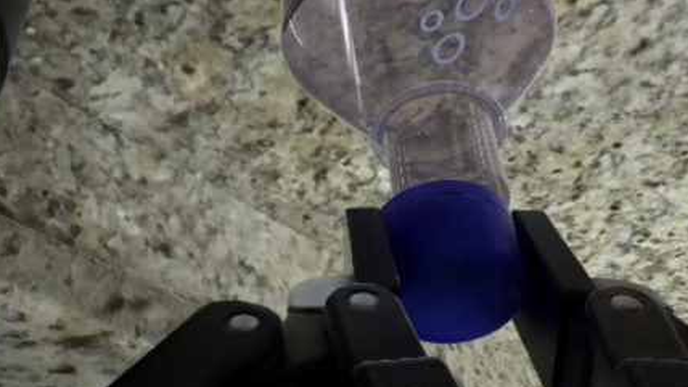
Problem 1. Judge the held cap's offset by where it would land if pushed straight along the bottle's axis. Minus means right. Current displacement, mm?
3 mm
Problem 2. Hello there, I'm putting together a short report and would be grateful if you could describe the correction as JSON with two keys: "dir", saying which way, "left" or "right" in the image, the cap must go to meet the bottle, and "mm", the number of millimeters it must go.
{"dir": "right", "mm": 3}
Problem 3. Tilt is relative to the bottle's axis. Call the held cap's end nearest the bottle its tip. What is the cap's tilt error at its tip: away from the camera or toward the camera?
The tip is off by 7° away from the camera.
